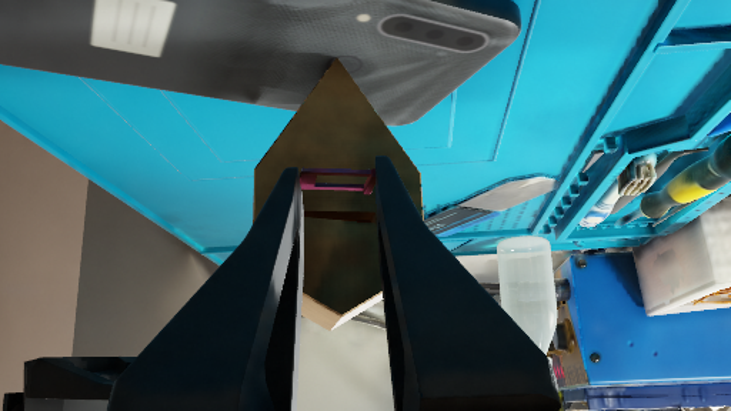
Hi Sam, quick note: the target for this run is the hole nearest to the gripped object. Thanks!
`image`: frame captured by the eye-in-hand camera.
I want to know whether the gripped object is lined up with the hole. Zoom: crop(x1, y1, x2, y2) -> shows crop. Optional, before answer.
crop(240, 110, 410, 280)
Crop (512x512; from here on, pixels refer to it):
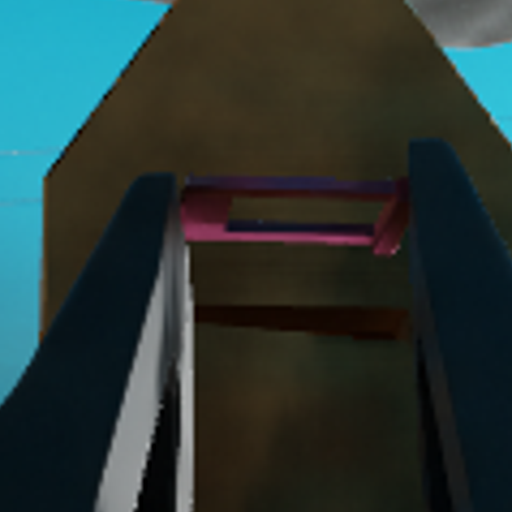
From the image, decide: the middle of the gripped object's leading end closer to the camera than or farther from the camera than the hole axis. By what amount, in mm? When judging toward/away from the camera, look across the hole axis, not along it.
Farther, 3 mm
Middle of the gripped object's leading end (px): [284, 242]
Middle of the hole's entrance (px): [303, 323]
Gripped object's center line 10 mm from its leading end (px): [299, 201]
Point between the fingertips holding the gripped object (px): [295, 206]
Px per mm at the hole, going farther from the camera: 10.6
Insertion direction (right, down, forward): [-0.16, 0.30, 0.94]
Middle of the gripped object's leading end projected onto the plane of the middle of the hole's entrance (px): [271, 281]
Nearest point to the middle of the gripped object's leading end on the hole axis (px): [318, 285]
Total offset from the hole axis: 5 mm
